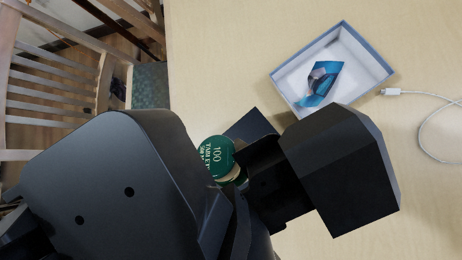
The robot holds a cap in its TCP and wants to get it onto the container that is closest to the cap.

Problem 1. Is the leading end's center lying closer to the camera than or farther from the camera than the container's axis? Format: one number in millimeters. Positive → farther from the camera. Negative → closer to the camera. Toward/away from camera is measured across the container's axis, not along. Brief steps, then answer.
Leading end at (222, 160), container at (222, 168)
Gap along the axis ≈ 31.2 mm
Pushed straight on, it lands at (231, 159)
Its miss has a component of 10.4 px closer to the camera
Scale that way ≈ 0.88 px/mm
Offset = 10.4 / 0.88 = 11.8 mm
Answer: -11.8
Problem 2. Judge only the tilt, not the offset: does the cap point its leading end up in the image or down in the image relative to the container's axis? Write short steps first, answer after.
Leading end at (222, 160)
10 mm back along its center line: (217, 157)
If it were straight, that would be at (219, 160)
The difference has a component of 2.9 px up in the image
At about 1.13 px/mm, that's 2.9 / 1.13 = 2.6 mm
Its back end leans asin(2.6 / 10) = 15° that way, so its leading end points down in the image
Answer: Down
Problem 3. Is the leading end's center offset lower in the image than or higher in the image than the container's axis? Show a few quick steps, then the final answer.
Leading end at (222, 160), container at (222, 168)
Gap along the axis ≈ 31.2 mm
Pushed straight on, it lands at (231, 159)
Its miss has a component of 7.9 px up in the image
Scale that way ≈ 0.93 px/mm
Offset = 7.9 / 0.93 = 8.5 mm
Answer: Higher
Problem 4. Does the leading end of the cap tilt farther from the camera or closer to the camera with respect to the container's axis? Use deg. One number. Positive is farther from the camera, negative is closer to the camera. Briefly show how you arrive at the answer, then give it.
Leading end at (222, 160)
10 mm back along its center line: (217, 157)
If it were straight, that would be at (219, 160)
The difference has a component of 0.8 px farther from the camera
At about 1.06 px/mm, that's 0.8 / 1.06 = 0.8 mm
Its back end leans asin(0.8 / 10) = 5° that way, so its leading end points closer to the camera
Answer: -5
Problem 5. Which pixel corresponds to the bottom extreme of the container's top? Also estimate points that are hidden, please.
(224, 183)
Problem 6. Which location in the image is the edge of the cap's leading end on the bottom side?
(223, 181)
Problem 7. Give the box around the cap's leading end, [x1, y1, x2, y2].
[203, 140, 242, 181]
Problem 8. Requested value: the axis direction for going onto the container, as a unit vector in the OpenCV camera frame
[0.27, 0.11, 0.96]
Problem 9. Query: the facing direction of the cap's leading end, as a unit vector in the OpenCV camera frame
[0.37, 0.34, 0.86]
